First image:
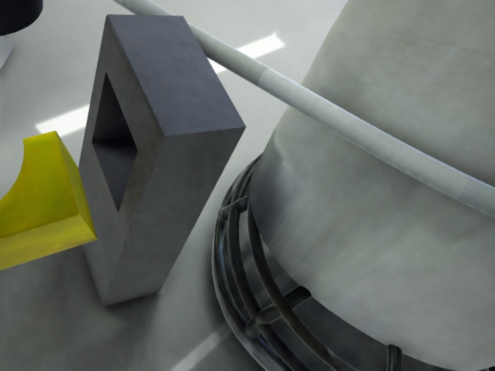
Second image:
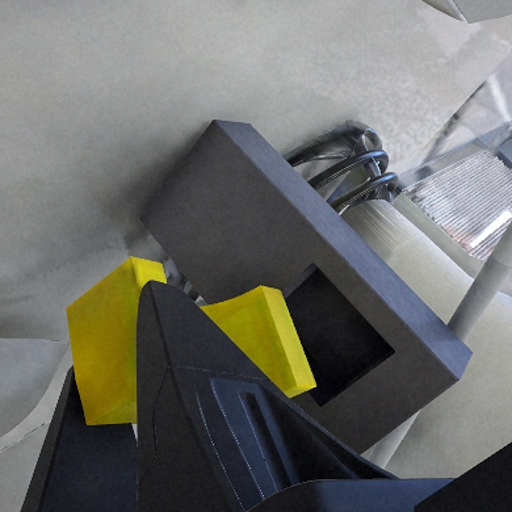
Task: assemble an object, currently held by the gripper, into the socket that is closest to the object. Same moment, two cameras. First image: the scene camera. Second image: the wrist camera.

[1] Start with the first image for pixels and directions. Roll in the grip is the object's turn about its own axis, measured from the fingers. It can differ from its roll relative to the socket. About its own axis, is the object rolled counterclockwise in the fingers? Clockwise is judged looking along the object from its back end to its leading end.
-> no
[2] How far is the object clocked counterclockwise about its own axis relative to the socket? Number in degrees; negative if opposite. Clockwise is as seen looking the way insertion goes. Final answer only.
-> -11
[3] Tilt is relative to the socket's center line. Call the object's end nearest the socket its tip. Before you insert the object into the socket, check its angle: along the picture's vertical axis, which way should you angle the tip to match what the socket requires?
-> Down
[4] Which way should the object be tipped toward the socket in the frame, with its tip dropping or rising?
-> dropping
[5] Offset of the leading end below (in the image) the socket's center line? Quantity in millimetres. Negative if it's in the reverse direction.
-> 13.0
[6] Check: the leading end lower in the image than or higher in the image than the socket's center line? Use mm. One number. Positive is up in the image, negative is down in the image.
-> -13.0
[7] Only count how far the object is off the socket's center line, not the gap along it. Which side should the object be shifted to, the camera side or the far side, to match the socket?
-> The far side, 1.7 mm.
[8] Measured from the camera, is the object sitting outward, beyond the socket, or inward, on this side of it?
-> Inward
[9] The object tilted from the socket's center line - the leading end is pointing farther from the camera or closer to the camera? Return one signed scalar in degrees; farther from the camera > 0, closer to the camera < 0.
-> -20
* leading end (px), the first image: (78, 188)
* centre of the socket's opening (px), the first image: (112, 145)
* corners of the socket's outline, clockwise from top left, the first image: (105, 71), (138, 147), (118, 213), (91, 143)
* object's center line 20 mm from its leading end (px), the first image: (17, 206)
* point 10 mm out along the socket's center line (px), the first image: (83, 148)
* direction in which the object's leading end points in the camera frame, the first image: [0.94, -0.29, 0.20]
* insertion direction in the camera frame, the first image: [0.83, -0.16, 0.53]
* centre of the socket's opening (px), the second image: (317, 335)
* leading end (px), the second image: (263, 354)
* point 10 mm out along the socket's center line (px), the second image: (305, 344)
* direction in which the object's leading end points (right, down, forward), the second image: [0.68, 0.25, 0.69]
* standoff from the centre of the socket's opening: 14.1 mm
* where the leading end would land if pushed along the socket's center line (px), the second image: (283, 341)
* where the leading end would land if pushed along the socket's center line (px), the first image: (119, 181)
